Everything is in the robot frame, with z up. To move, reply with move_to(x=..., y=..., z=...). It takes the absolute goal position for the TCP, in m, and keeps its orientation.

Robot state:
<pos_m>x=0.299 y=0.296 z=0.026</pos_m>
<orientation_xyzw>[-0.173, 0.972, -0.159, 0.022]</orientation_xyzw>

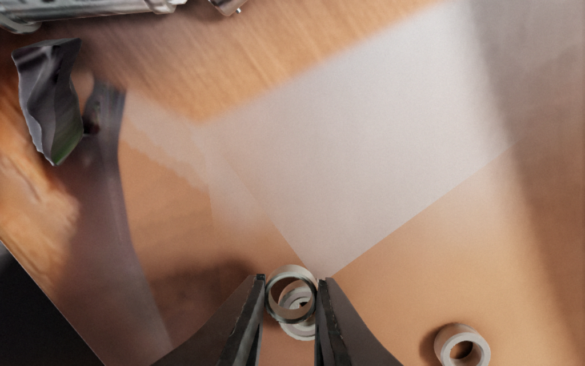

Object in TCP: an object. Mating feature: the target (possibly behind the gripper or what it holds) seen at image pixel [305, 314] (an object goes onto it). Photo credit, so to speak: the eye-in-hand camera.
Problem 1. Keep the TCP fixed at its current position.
move_to(x=0.299, y=0.296, z=0.026)
